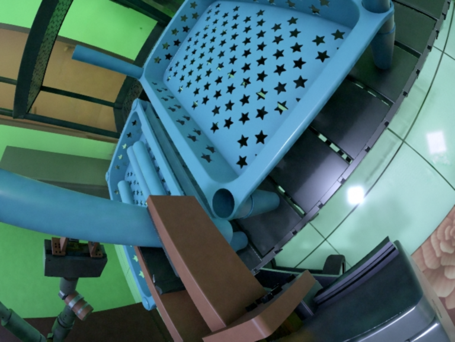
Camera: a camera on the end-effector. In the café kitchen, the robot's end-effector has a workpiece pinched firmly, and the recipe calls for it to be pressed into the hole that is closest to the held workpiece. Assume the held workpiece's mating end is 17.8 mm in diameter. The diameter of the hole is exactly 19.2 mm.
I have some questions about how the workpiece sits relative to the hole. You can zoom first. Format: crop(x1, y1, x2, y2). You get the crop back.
crop(130, 190, 280, 340)
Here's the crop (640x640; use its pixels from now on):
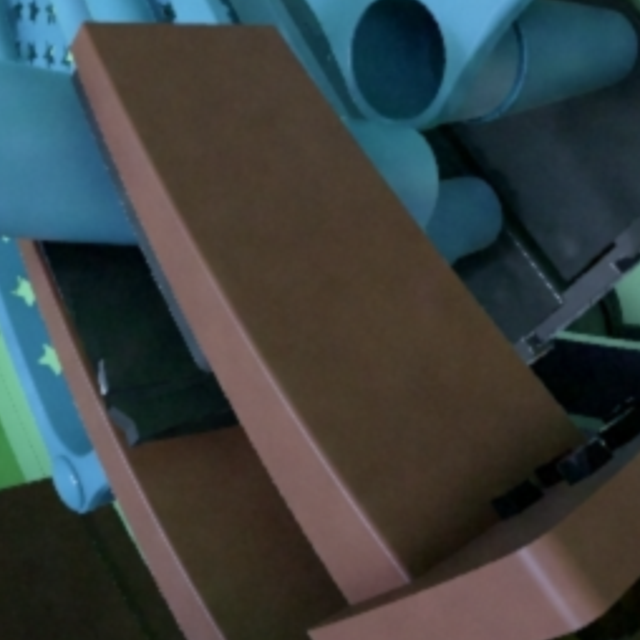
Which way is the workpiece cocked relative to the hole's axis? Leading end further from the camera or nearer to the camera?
Nearer
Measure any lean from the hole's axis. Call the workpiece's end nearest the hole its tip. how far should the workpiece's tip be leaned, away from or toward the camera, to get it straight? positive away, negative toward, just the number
+7°
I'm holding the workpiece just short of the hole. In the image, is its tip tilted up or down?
Down
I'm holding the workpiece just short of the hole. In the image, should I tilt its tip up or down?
Up
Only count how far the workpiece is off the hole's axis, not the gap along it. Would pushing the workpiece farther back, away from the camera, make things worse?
No
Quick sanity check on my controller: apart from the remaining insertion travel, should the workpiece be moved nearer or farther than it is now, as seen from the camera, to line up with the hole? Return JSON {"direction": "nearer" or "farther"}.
{"direction": "farther"}
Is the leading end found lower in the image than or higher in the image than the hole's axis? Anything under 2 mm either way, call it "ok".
Lower
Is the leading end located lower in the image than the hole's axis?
Yes
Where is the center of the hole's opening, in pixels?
[394, 57]
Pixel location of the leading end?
[401, 184]
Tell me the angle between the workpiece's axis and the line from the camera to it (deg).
49 degrees
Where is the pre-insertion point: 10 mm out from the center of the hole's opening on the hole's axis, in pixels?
[347, 58]
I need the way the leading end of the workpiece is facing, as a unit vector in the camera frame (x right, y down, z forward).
[0.74, 0.23, 0.63]
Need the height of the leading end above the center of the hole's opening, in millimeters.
4 mm
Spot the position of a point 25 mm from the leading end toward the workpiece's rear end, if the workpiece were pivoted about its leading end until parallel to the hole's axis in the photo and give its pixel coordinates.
[269, 209]
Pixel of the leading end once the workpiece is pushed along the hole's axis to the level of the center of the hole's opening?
[418, 181]
